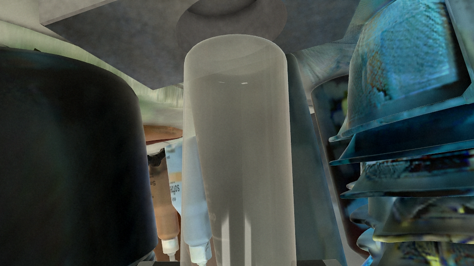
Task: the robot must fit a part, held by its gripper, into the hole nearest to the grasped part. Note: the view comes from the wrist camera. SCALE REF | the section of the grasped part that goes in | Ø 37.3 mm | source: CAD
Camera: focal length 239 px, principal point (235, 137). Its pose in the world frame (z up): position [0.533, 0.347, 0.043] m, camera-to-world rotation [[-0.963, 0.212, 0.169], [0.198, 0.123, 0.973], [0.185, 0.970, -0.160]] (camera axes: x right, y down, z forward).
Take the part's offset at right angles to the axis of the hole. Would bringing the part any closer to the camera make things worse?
No
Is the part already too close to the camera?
No
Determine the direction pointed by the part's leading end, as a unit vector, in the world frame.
[-0.17, 0.02, -0.99]
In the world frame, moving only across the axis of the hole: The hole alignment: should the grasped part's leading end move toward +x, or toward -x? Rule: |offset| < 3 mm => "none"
none
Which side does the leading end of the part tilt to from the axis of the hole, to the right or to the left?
Right
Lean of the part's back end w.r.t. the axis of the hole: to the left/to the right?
Left
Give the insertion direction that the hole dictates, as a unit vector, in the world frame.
[0.00, 0.00, -1.00]
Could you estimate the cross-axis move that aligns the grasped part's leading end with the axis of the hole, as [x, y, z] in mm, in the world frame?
[-1.2, -5.7, 0.0]
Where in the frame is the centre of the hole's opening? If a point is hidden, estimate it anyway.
(231, 32)
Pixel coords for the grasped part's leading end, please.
(235, 58)
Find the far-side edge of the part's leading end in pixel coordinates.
(239, 77)
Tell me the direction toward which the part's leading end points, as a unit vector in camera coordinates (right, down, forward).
[-0.02, -0.99, 0.15]
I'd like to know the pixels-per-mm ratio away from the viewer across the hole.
1.7
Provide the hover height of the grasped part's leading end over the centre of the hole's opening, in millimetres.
7.1
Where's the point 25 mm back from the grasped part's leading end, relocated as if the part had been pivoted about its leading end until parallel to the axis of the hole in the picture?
(248, 122)
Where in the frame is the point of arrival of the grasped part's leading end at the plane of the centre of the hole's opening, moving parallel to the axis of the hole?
(231, 41)
